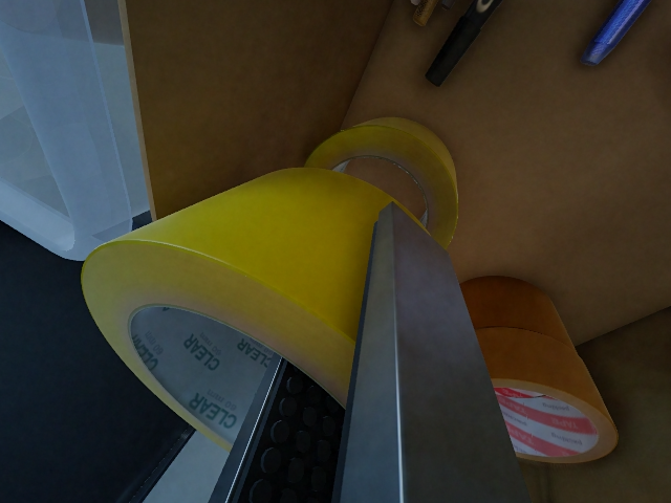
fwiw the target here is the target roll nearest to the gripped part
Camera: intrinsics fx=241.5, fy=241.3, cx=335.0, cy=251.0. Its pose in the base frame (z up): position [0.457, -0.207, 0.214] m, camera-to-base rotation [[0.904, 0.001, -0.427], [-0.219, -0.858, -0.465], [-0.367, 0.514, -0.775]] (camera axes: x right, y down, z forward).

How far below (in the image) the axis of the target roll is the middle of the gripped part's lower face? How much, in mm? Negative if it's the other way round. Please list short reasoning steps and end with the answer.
Leading end at [321, 289], target roll at [367, 216]
Gap along the axis ≈ 80.5 mm
Pushed straight on, it lands at [364, 222]
Its miss has a component of 6.2 px down in the image
Scale that way ≈ 1.2 px/mm
Offset = 6.2 / 1.2 = 5.2 mm
=> 5.2
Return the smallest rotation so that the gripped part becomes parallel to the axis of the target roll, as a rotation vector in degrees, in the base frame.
[1, -1, 0]
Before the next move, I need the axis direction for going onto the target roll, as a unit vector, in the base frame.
[0.00, 0.00, -1.00]
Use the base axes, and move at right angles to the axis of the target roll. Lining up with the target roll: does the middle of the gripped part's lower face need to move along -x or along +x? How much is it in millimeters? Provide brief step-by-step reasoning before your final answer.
Move right ≈ 1.5 mm, along [0.97, -0.24, 0.00]
Move down in the image ≈ -5.2 mm, along [-0.24, -0.97, 0.00]
x: 1.5 × 0.97 + -5.2 × -0.24 = 2.7 mm
=> +x, 2.7 mm
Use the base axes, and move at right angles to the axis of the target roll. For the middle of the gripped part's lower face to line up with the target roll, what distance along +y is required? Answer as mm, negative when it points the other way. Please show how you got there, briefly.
Move right ≈ 1.5 mm, along [0.97, -0.24, 0.00]
Move down in the image ≈ -5.2 mm, along [-0.24, -0.97, 0.00]
y: 1.5 × -0.24 + -5.2 × -0.97 = 4.7 mm
=> 4.7
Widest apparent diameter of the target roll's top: 166 px
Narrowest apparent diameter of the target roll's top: 151 px
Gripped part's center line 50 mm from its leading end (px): [263, 380]
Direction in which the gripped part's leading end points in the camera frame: [0.35, -0.50, 0.79]
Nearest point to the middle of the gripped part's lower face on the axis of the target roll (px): [323, 281]
